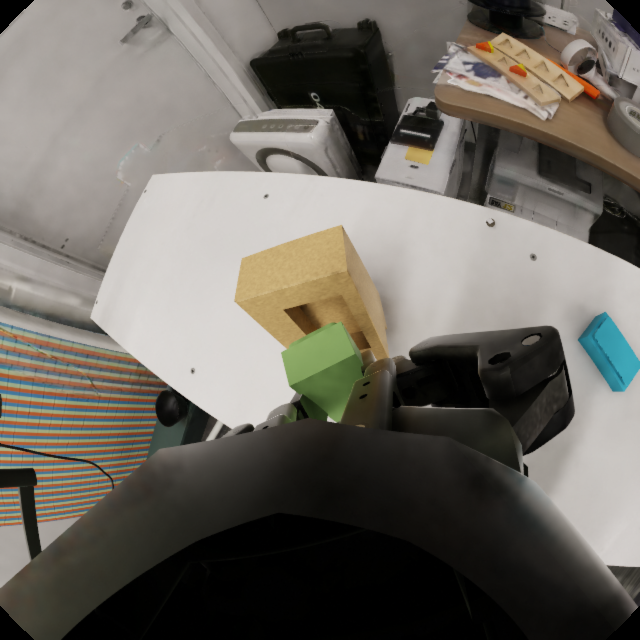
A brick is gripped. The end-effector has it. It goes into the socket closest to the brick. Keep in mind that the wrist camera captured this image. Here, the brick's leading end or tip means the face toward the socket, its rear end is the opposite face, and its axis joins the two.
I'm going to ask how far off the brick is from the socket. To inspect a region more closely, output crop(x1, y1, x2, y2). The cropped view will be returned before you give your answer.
crop(190, 250, 410, 470)
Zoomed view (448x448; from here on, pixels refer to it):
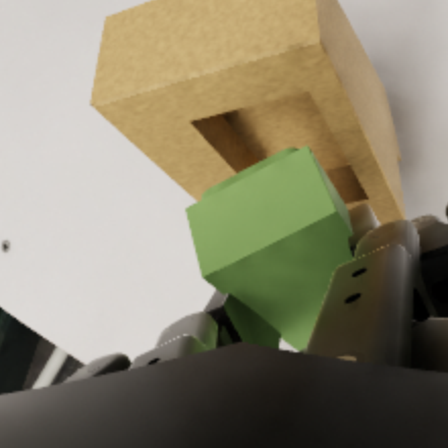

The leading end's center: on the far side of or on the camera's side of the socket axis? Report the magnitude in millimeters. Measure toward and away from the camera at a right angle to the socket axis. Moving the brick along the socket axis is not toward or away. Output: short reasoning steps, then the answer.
Leading end at [290, 224], socket at [290, 165]
Gap along the axis ≈ 21.4 mm
Pushed straight in, it lands at [287, 156]
Its miss has a component of 8.8 px towards the camera
Scale that way ≈ 1.73 px/mm
Offset = 8.8 / 1.73 = 5.1 mm
=> 5.1 mm to the camera's side

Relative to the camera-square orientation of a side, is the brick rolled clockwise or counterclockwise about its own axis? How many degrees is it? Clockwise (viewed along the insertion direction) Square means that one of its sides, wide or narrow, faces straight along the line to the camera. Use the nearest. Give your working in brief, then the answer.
Across its leading end, its midline runs from [247, 245] to [334, 202]
Square to the camera, that would run from [244, 241] to [336, 207]
So it's rolled about 11° counterclockwise
=> 11° counterclockwise

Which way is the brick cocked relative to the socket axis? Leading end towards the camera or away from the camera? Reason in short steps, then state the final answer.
If it were straight, the brick would be seen about 66° from end-on
It's seen about 56° from end-on
Its rear end leans 66 - 56 = 10° towards the camera, so its leading end points away from the camera
=> away

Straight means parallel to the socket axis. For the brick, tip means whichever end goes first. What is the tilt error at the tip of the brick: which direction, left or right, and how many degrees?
Left, 15°

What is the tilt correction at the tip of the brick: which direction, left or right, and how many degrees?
Right, 15°

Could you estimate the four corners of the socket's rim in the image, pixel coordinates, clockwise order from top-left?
[189, 121], [308, 91], [369, 199], [277, 217]

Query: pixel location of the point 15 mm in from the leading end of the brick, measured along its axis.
[307, 269]

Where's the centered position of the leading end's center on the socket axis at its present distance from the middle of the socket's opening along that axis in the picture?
[294, 231]

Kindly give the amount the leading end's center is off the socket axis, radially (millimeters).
5.1
